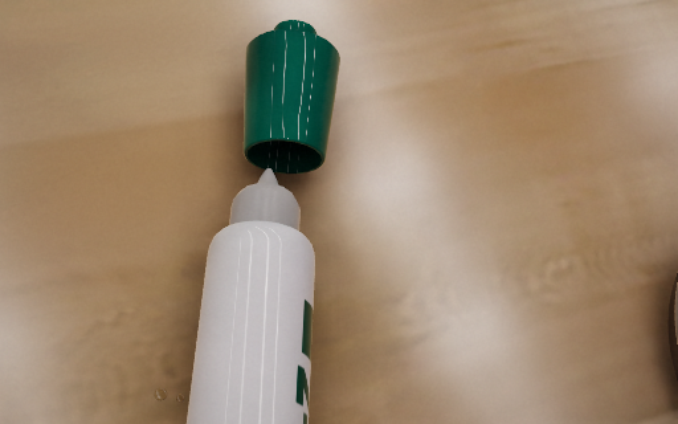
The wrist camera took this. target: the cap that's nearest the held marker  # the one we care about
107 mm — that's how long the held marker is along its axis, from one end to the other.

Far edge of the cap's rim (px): (282, 172)
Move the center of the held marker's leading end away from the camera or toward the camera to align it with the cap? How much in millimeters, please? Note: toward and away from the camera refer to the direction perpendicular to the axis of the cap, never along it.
Away, 3.9 mm
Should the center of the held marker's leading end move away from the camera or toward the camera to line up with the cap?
Away
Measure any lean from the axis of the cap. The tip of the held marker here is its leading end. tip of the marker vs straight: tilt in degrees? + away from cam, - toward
+10.4°
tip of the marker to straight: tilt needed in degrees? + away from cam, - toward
-10.4°
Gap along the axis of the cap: 4.5 mm
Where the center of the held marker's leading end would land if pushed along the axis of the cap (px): (271, 146)
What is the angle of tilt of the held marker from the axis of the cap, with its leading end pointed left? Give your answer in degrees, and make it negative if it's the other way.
0.7
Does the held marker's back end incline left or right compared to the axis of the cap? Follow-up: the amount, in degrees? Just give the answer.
Right, 0.7°
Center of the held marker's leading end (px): (269, 169)
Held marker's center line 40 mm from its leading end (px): (251, 389)
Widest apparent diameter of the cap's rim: 75 px
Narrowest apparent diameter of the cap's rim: 32 px
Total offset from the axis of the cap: 4.7 mm
